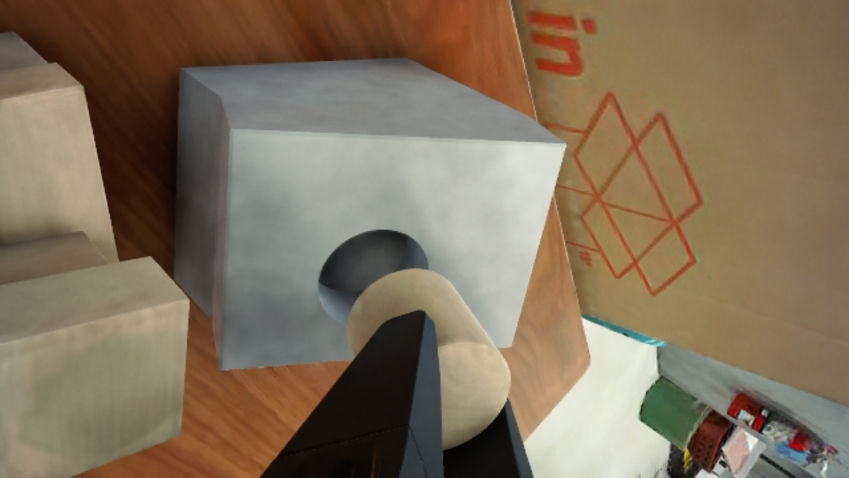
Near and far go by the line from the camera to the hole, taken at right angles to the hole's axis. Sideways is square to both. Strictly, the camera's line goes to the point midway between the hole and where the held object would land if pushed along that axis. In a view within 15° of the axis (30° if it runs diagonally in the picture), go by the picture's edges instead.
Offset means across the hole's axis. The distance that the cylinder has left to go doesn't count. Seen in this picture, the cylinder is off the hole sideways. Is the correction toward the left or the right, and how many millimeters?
Toward the left, 1.8 mm

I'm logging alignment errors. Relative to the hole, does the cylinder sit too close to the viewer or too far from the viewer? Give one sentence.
It sits too far from the viewer.
